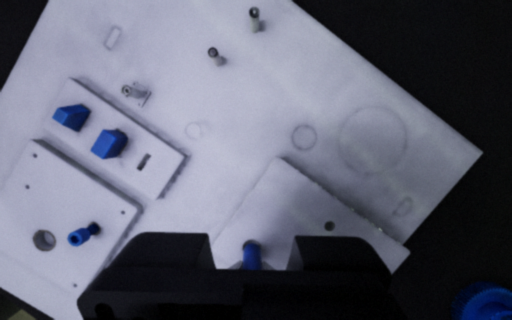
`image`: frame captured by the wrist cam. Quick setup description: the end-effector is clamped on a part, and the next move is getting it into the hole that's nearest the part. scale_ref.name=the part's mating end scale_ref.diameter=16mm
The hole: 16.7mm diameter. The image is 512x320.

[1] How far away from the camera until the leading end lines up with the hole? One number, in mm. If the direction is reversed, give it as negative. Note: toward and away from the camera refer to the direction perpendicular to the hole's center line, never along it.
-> -1.6
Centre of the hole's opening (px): (252, 248)
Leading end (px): (252, 251)
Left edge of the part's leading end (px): (243, 251)
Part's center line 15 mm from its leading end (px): (252, 262)
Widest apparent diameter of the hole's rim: 19 px
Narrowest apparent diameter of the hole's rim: 17 px
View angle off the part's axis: 33°
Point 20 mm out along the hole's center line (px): (251, 263)
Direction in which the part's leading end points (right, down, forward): [0.00, -0.13, 0.99]
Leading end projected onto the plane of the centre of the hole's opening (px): (252, 250)
